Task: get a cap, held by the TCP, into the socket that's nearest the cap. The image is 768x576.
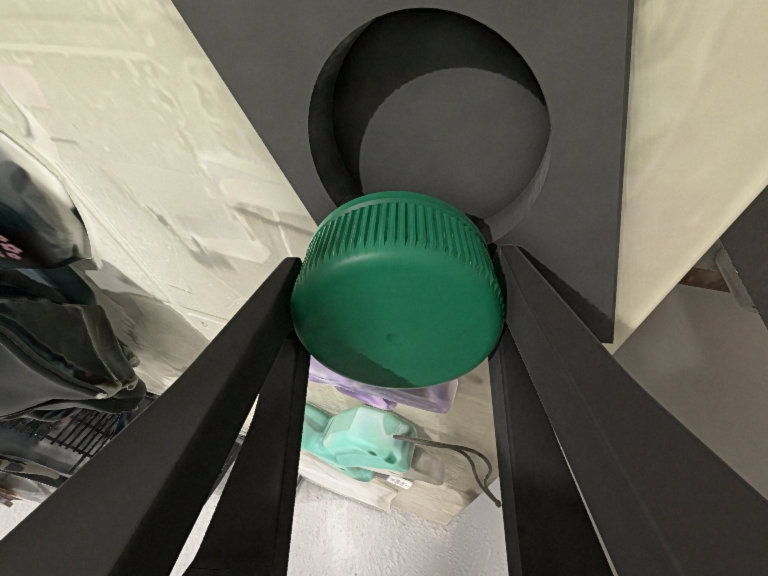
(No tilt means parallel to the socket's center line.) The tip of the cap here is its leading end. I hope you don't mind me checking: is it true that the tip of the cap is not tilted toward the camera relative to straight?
Yes
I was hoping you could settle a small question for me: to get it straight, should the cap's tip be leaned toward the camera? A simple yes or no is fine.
Yes
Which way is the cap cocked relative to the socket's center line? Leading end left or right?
Left
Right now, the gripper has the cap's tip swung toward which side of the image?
Left
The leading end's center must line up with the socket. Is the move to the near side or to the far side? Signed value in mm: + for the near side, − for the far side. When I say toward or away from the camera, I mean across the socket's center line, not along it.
23
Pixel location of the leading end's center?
[396, 276]
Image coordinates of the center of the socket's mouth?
[416, 166]
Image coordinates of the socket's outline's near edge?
[478, 20]
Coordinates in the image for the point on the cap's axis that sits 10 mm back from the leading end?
[395, 305]
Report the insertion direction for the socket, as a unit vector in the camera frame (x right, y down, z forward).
[0.33, -0.72, 0.61]
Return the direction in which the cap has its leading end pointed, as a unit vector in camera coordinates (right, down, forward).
[0.07, -0.67, 0.74]
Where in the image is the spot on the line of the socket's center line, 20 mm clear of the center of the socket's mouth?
[382, 227]
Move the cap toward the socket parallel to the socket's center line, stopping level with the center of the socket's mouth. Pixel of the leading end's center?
[405, 255]
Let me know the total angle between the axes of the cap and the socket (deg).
17
